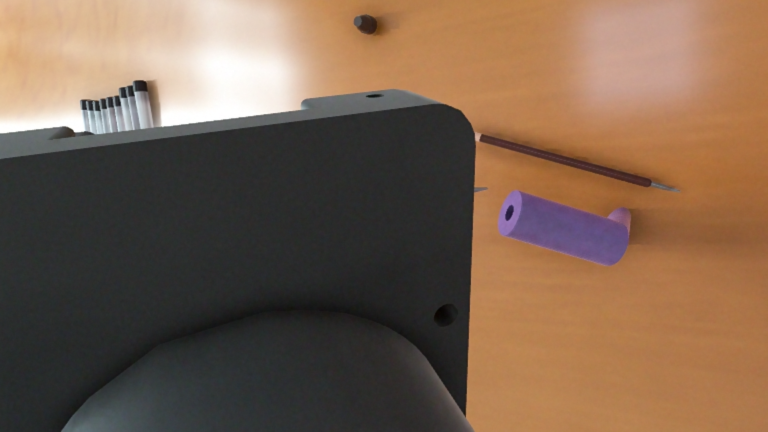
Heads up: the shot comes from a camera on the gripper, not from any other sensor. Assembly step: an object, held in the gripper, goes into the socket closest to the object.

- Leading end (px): [488, 188]
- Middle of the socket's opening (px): [509, 212]
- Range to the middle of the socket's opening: 17.0 cm
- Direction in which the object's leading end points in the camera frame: [0.98, -0.12, 0.19]
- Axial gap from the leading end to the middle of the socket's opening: 7.4 mm
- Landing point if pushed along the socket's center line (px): [506, 193]
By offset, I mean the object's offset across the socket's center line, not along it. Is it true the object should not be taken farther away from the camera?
Yes
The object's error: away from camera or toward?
Away from the camera.
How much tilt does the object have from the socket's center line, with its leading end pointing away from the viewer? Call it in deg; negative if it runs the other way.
+5
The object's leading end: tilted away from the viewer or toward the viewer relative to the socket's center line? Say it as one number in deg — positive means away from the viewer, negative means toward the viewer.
+5
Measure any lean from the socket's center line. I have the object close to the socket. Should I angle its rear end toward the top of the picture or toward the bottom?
Top
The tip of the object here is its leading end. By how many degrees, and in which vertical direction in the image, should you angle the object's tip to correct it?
22° down
